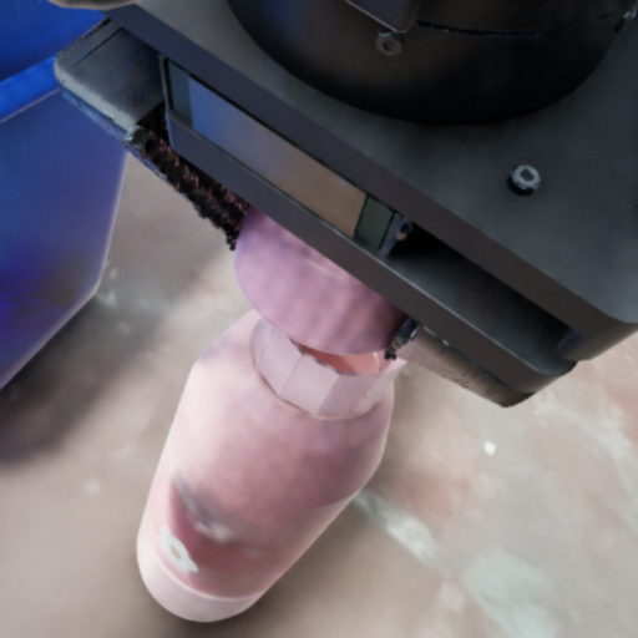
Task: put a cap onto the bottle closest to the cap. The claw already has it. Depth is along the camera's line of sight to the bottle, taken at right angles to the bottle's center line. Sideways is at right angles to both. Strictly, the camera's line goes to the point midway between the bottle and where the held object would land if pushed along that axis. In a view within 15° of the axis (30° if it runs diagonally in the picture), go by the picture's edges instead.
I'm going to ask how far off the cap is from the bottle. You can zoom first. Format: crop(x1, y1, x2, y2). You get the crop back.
crop(100, 200, 460, 560)
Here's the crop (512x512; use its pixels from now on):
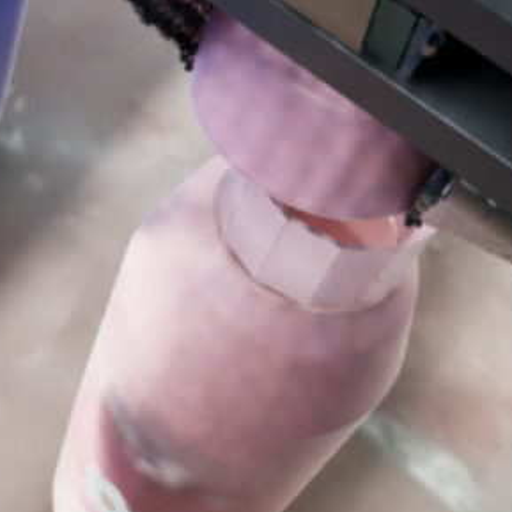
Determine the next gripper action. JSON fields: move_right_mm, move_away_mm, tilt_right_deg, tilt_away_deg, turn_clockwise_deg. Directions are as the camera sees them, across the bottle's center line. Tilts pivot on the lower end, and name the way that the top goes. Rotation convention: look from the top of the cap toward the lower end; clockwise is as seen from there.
{"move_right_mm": 9.8, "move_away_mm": 8.5, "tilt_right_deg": 0, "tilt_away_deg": -2, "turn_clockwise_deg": 0}
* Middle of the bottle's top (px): (348, 162)
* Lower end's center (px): (318, 121)
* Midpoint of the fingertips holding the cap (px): (325, 116)
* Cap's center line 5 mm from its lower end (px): (327, 103)
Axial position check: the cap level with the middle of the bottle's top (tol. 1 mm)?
No
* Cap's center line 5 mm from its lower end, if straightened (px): (326, 104)
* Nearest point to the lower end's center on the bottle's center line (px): (373, 120)
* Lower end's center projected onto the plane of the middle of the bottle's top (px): (295, 164)
